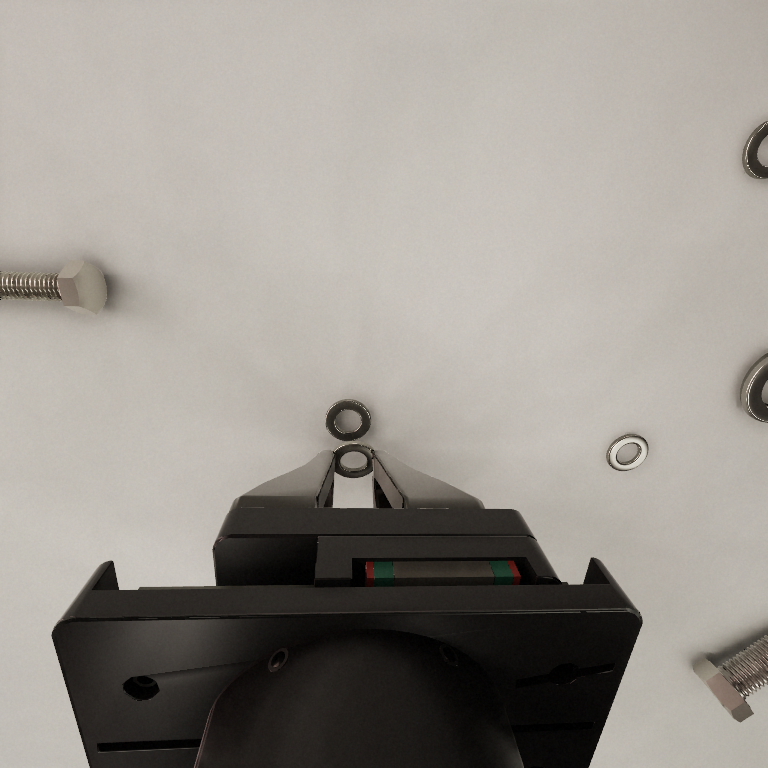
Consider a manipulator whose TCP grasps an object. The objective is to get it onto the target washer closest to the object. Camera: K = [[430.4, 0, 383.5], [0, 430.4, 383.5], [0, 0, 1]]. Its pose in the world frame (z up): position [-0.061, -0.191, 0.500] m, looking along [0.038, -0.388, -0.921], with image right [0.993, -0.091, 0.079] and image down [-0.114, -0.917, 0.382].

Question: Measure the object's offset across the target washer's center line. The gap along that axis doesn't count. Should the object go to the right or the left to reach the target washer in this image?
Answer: The left

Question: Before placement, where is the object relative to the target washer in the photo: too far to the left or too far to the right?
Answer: It's too far to the right.

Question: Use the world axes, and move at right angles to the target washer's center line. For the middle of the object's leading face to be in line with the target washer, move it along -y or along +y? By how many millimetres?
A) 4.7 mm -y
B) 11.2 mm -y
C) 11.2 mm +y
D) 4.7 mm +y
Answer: C

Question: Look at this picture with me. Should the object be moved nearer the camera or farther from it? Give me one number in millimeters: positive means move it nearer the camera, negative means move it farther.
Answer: +11.0 mm

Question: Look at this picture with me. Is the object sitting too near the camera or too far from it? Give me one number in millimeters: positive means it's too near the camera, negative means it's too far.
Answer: -11.0 mm

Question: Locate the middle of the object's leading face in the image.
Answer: (353,458)

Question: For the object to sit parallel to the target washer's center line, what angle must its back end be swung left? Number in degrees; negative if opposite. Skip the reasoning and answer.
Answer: -1

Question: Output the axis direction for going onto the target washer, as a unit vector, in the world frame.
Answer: [0.00, 0.00, -1.00]

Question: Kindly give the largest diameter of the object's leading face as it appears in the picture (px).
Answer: 48 px

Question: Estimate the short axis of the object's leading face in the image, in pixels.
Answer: 35 px

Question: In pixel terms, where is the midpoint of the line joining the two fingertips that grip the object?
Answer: (353,462)

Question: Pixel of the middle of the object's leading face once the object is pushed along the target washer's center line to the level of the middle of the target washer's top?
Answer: (353,444)

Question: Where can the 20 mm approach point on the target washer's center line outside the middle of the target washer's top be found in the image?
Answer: (348,445)

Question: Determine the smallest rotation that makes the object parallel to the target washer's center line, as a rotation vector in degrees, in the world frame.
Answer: [-12, 2, 0]

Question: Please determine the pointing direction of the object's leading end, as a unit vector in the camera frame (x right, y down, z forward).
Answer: [-0.06, -0.56, 0.82]

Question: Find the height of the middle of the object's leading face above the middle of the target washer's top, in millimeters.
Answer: 11.5 mm

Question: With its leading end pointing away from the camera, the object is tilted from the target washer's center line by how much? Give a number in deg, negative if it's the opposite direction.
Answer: -12

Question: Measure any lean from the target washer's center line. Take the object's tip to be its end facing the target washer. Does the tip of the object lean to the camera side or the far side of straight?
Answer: It leans to the camera side, by 12°.

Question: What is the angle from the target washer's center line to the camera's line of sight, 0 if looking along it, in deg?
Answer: 27°

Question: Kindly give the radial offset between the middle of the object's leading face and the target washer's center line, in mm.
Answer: 11.2 mm
